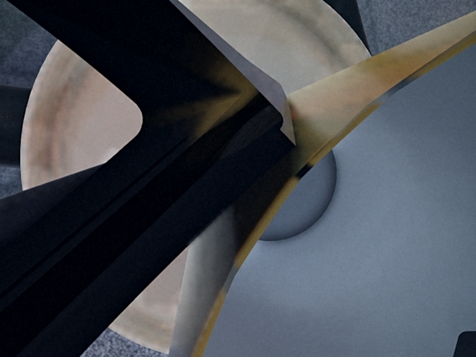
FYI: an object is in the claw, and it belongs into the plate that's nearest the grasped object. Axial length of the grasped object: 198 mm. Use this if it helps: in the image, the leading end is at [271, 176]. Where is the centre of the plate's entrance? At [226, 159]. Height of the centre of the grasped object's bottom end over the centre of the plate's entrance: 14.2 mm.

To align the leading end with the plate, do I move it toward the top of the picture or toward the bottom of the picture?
up

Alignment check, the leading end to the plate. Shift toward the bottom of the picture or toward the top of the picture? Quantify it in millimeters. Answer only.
up, 9 mm

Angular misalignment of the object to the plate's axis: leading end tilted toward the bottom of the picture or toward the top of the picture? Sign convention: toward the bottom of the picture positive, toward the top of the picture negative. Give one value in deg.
-7

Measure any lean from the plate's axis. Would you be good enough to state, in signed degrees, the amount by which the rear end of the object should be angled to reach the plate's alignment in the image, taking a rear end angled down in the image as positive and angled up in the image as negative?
-7°

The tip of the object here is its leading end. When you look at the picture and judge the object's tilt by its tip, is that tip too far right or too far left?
The tip is too far right.

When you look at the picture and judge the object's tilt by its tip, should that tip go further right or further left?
The tip should go further left.
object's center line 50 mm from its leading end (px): [291, 192]
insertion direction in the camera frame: [-0.18, 0.00, 0.98]
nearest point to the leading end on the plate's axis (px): [230, 158]
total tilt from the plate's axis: 10 degrees
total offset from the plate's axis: 22 mm
